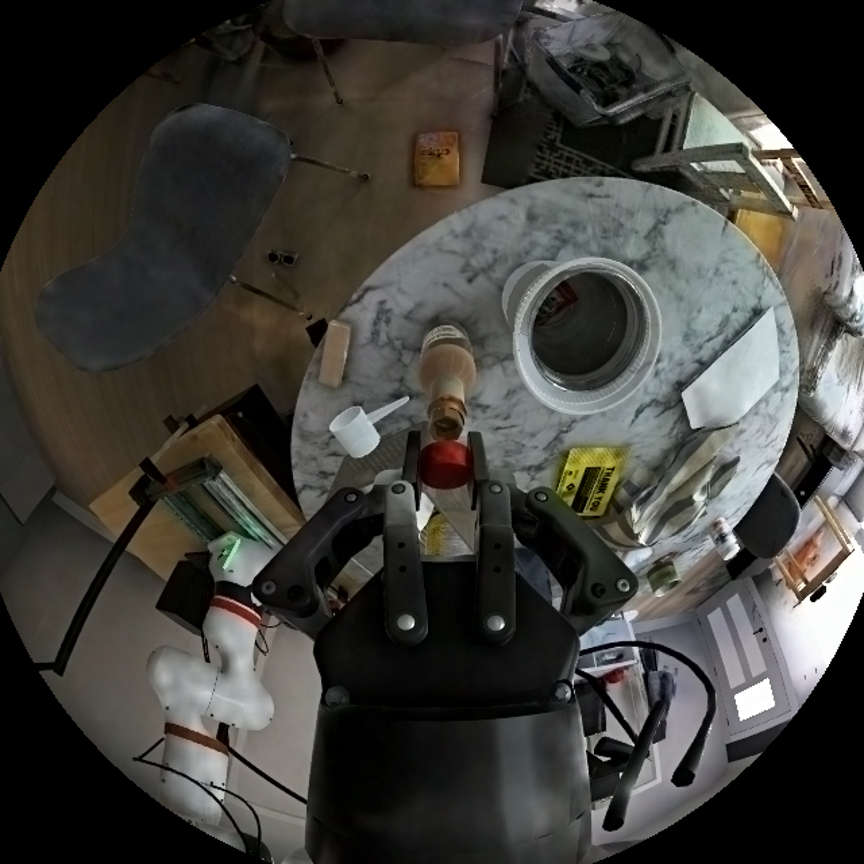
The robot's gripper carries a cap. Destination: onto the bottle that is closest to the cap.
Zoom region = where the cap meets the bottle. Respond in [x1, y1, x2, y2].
[370, 370, 510, 510]
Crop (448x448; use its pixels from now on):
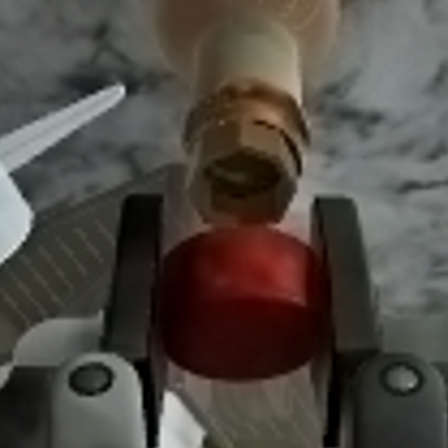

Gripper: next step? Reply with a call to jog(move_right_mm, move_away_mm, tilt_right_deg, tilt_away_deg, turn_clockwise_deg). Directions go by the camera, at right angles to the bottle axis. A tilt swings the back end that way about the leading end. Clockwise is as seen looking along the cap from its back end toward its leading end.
jog(0.2, 9.4, 0, -13, 0)
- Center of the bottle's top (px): (241,191)
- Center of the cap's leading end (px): (238,274)
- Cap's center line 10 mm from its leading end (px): (237,327)
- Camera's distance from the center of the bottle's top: 19.4 cm
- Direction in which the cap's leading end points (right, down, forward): [0.04, -0.75, 0.66]
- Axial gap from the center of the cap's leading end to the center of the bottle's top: 36 mm
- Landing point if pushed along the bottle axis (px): (240,149)
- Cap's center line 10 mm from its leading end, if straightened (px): (238,317)
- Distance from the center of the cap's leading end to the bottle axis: 9 mm
